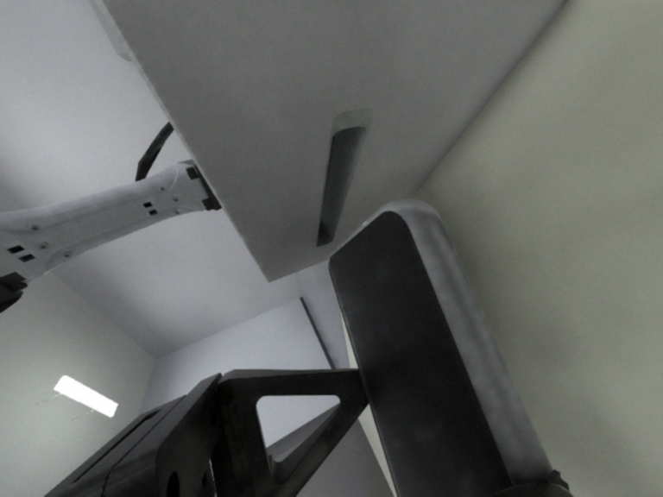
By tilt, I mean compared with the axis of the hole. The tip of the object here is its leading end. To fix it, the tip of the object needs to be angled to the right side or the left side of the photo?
It needs to be angled to the left side.

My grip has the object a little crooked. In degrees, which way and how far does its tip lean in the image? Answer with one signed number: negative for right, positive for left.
-9.6°

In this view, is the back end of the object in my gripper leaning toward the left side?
Yes

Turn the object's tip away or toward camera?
away

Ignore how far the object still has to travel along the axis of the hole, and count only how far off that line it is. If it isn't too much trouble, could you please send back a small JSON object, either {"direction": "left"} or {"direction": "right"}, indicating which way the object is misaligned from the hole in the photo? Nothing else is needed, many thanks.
{"direction": "right"}

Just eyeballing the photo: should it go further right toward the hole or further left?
It should go further left.

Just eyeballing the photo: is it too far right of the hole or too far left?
It's too far right.

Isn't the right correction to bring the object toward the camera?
Yes

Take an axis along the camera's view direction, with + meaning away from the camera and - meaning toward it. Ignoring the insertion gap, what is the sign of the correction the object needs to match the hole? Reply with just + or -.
-
